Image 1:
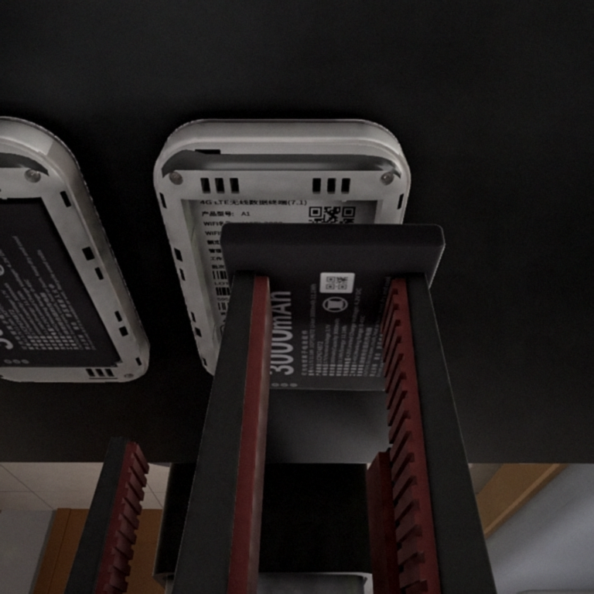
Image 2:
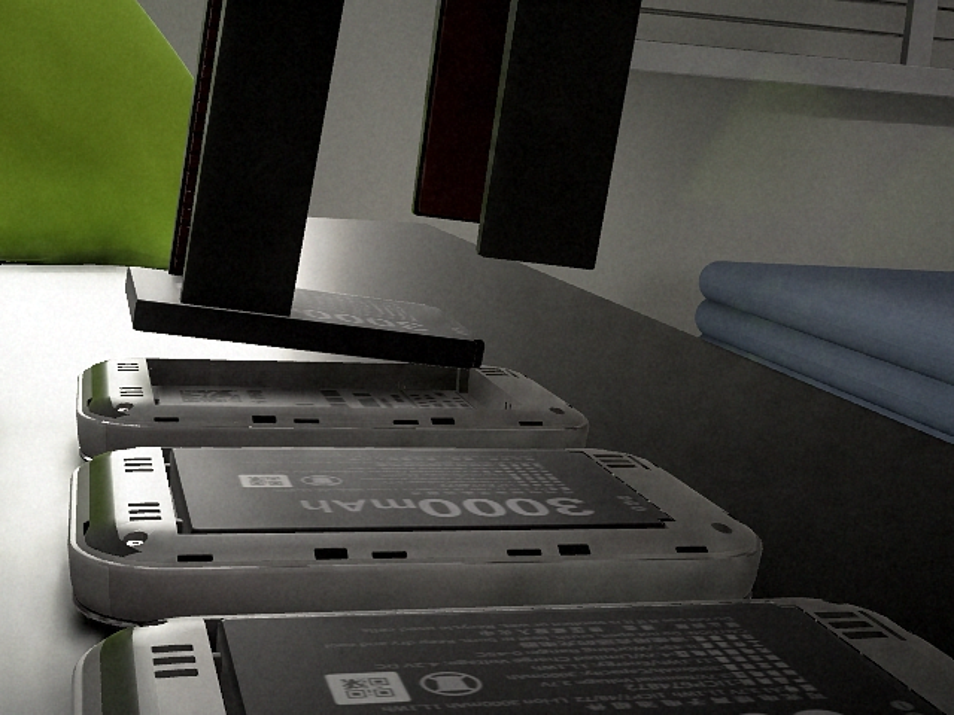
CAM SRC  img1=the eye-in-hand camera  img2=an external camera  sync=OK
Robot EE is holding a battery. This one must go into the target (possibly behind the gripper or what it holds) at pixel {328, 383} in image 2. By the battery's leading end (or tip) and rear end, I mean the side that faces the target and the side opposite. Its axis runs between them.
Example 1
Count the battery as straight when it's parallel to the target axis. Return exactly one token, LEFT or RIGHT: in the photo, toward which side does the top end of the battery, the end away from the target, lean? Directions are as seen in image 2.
RIGHT
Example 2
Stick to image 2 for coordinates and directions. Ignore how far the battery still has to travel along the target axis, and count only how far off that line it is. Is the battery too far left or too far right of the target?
left
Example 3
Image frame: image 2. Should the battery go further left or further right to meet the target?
right
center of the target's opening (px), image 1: [284, 299]
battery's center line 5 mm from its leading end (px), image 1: [325, 328]
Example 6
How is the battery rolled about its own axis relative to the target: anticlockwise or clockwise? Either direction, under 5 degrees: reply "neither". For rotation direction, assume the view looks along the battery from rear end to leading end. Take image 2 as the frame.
neither
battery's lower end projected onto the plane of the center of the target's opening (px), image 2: [295, 372]
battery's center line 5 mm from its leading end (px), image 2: [301, 310]
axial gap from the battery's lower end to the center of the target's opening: 9.7 mm
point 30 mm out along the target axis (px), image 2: [335, 250]
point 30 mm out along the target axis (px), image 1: [282, 386]
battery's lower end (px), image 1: [325, 313]
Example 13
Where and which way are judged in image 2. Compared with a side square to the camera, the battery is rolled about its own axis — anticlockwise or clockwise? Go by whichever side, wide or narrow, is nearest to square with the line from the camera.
anticlockwise
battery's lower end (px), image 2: [297, 331]
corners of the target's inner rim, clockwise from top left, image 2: [143, 358], [468, 365], [529, 411], [152, 406]
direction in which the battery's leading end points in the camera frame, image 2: [-0.17, 0.97, 0.17]
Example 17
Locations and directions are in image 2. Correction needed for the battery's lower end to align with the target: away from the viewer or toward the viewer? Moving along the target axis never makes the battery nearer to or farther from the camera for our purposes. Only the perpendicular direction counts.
toward
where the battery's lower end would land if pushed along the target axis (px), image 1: [324, 287]
